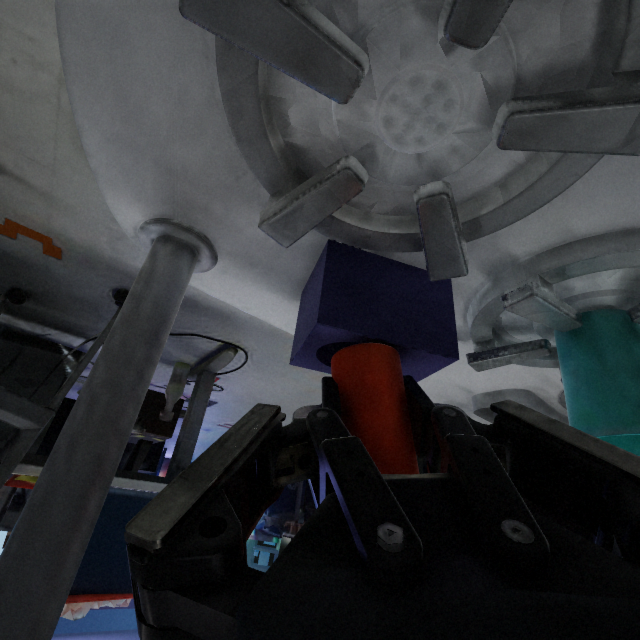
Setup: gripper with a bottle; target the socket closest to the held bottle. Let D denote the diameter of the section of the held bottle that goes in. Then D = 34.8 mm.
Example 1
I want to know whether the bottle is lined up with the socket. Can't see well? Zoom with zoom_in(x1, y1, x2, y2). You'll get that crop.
zoom_in(300, 310, 500, 510)
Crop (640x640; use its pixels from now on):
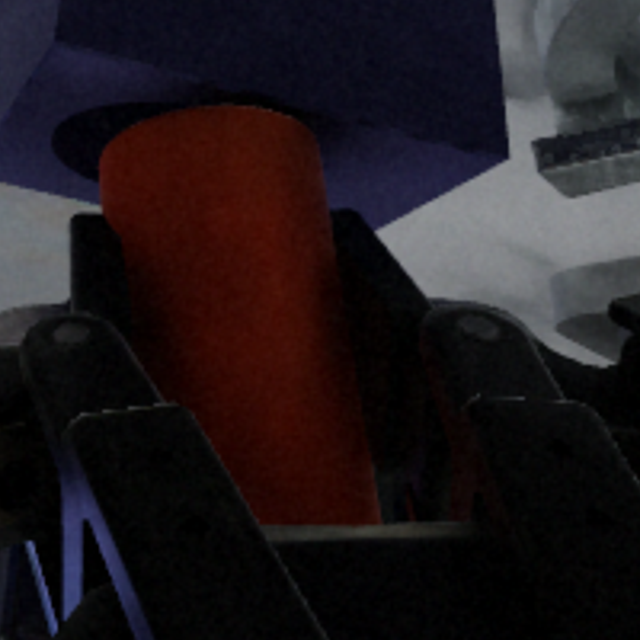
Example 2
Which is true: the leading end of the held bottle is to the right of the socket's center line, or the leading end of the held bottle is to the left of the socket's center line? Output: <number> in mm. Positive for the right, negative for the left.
7
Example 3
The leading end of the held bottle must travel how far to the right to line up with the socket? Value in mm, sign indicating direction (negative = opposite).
-7
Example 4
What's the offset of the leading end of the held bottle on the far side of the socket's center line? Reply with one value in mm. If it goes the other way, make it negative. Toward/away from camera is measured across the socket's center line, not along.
-7
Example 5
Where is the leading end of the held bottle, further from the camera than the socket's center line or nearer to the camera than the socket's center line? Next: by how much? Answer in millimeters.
7 mm nearer
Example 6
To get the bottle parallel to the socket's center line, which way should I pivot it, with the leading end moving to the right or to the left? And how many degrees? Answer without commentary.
8 deg right
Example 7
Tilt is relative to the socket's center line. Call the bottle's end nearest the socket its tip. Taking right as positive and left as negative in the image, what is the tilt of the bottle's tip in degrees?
-8°
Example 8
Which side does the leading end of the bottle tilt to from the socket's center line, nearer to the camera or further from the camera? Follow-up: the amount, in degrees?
1 deg further
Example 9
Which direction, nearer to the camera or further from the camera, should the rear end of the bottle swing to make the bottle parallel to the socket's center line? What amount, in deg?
1 deg further
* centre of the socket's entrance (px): (162, 153)
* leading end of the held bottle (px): (207, 152)
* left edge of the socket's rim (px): (50, 145)
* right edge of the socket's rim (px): (276, 162)
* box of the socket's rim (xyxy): [50, 102, 275, 197]
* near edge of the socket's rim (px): (163, 102)
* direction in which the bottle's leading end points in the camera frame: [-0.03, -0.85, 0.53]
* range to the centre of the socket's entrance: 18.2 cm
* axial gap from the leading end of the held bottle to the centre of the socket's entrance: 3 mm
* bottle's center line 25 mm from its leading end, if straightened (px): (198, 307)
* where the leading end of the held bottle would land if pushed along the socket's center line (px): (207, 138)
